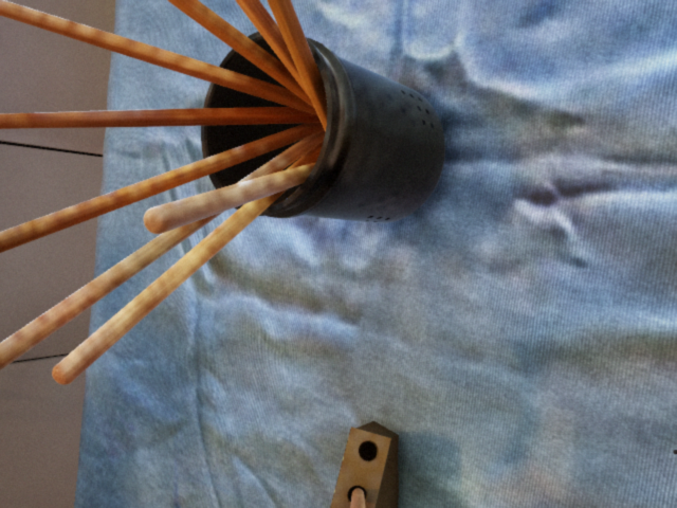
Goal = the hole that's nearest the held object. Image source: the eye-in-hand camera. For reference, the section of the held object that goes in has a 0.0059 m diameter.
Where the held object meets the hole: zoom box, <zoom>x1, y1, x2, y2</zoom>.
<zoom>290, 398, 400, 508</zoom>
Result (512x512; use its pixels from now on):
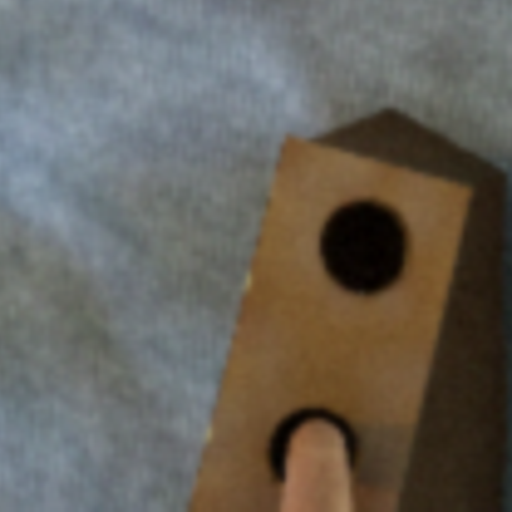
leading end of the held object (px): (317, 447)
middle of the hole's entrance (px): (314, 457)
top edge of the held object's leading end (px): (317, 417)
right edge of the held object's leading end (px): (345, 448)
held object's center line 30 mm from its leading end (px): (317, 498)
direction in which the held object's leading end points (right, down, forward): [0.03, 0.24, 0.97]
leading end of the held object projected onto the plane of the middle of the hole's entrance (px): (317, 447)
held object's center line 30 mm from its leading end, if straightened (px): (320, 467)
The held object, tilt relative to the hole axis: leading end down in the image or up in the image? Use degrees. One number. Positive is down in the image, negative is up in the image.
-5
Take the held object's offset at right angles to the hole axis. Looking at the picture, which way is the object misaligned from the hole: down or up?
Up
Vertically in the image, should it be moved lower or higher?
Lower
